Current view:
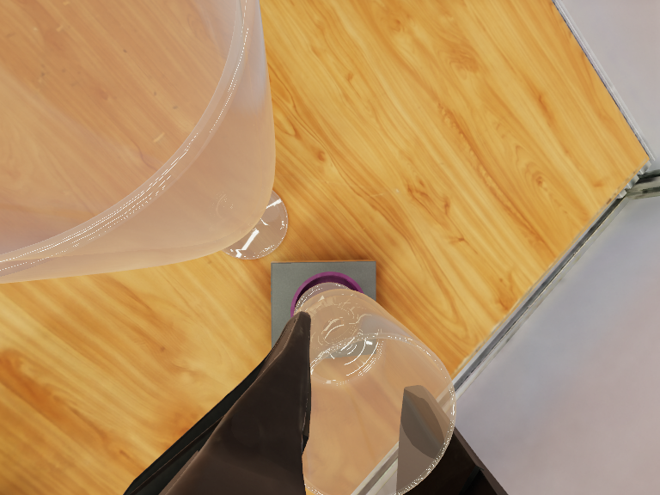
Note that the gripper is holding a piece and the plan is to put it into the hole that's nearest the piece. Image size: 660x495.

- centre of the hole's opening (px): (329, 310)
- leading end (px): (328, 315)
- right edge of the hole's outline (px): (363, 308)
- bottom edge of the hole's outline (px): (329, 345)
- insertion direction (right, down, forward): [-0.19, 0.00, 0.98]
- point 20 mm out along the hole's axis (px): (334, 316)
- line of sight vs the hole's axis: 18 degrees
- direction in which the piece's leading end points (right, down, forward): [-0.15, -0.07, 0.99]

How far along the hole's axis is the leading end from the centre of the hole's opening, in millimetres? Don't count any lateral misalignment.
Unclear from this far: about 0 to 17 mm. A closer look would help.
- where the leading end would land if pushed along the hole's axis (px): (325, 312)
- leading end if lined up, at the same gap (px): (332, 314)

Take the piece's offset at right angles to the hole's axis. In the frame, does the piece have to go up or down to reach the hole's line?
It has to go up in the frame.

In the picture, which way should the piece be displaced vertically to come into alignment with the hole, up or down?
Up

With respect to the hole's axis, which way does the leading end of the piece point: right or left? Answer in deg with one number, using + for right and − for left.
2

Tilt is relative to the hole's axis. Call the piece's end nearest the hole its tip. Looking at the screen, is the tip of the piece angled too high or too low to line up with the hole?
Too high

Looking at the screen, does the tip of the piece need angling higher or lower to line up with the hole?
Lower

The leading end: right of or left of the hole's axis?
left

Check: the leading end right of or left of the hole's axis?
left
